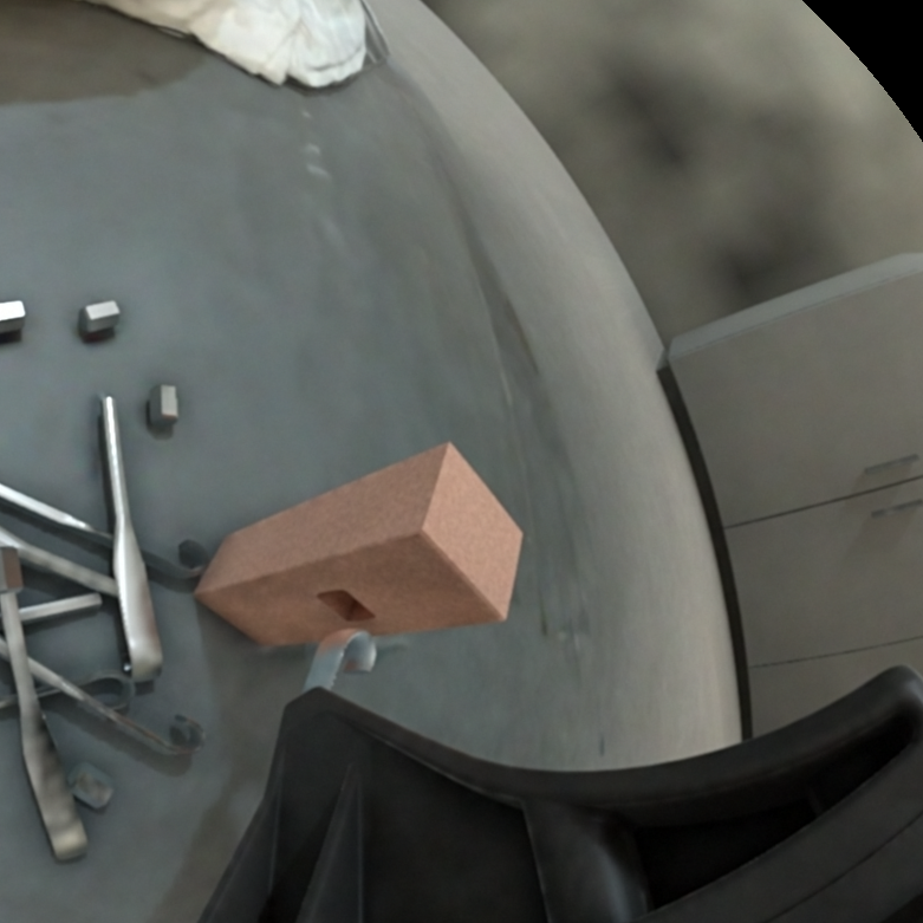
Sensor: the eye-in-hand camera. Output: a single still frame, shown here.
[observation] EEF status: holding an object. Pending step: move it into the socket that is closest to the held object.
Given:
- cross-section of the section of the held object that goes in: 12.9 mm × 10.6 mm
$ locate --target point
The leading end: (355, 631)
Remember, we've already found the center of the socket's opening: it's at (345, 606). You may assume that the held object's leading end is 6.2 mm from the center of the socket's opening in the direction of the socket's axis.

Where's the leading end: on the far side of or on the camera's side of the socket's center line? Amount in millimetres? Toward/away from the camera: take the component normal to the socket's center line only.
Camera's side, 0.4 mm

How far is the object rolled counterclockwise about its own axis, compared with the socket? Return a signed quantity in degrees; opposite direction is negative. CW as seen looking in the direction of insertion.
1

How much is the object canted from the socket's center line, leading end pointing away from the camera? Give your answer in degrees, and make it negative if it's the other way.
0

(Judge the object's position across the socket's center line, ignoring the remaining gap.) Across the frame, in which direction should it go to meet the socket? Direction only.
left

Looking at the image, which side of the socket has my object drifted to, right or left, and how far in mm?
Right, 5.2 mm
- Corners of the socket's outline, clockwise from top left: (313, 594), (343, 588), (378, 618), (347, 622)
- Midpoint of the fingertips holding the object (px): (313, 701)
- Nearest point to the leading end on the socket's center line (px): (337, 625)
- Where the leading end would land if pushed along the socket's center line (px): (363, 612)
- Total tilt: 1°
